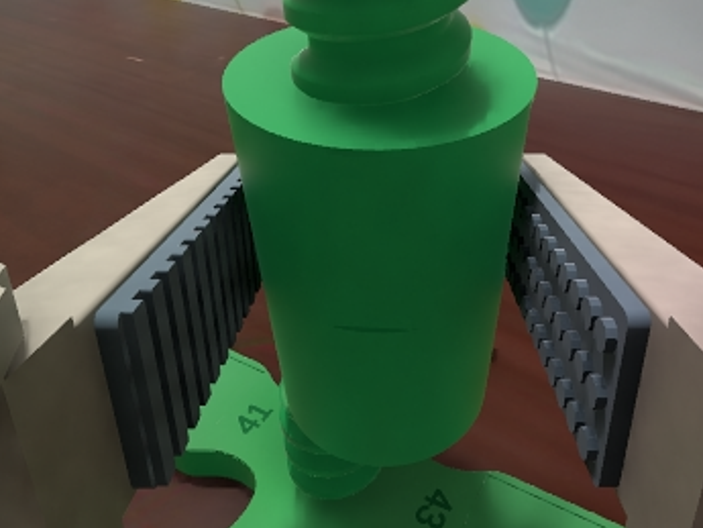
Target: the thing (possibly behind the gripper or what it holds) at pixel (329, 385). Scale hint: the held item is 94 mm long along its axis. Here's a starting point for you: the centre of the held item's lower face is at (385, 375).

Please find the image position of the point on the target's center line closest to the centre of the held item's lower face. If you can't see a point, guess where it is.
(328, 375)

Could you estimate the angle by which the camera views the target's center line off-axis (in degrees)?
42

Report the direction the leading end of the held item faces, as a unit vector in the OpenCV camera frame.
[0.00, 0.74, 0.67]

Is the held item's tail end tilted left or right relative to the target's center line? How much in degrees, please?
1° left

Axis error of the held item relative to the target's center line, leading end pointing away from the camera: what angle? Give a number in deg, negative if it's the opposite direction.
5

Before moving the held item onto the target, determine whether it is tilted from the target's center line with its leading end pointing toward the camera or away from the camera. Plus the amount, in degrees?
5° away

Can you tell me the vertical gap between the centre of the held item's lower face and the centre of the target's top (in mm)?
2.9

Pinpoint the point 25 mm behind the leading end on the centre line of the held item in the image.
(384, 290)

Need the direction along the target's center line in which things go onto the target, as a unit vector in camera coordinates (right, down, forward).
[-0.01, 0.80, 0.60]

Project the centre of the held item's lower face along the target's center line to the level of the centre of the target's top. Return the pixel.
(385, 384)
